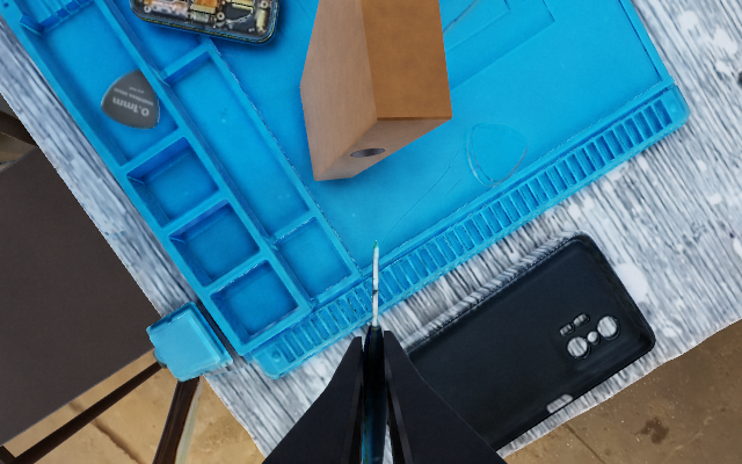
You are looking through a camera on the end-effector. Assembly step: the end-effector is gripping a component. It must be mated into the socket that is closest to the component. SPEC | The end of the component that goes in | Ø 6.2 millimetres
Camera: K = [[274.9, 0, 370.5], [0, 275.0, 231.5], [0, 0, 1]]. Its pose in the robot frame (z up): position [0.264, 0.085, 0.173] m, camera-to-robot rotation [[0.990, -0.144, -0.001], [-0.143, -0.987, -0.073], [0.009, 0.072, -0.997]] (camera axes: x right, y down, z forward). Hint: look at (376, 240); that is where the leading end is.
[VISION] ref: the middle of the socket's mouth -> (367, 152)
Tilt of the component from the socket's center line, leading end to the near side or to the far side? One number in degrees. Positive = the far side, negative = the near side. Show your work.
If it were straight, the component would be seen about 96° from end-on
It's seen about 89° from end-on
Its back end leans 96 - 89 = 7° to the near side, so its leading end points to the far side
Answer: +7

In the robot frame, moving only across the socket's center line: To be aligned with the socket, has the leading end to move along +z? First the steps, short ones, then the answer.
Move right ≈ 1.6 mm, along [1.00, 0.00, 0.02]
Move to the far side ≈ -4.1 mm, along [0.02, 0.00, -1.00]
z: 1.6 × 0.02 + -4.1 × -1.0 = 4.1 mm
Answer: Yes

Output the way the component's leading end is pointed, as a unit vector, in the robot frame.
[0.16, 0.98, -0.11]

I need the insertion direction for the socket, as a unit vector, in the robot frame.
[0.00, 1.00, 0.00]

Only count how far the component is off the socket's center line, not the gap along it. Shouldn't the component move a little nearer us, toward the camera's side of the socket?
Yes

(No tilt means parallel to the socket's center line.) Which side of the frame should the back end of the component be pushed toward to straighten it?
Right

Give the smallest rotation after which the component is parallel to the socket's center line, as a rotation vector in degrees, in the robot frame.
[7, 0, 9]
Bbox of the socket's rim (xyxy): [351, 148, 383, 156]
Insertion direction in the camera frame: [-0.14, -0.99, -0.07]
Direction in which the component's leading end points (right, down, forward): [0.02, -1.00, 0.04]
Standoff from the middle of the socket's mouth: 33.7 mm
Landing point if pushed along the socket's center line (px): (363, 155)
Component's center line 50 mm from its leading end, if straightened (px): (393, 359)
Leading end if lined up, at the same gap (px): (380, 241)
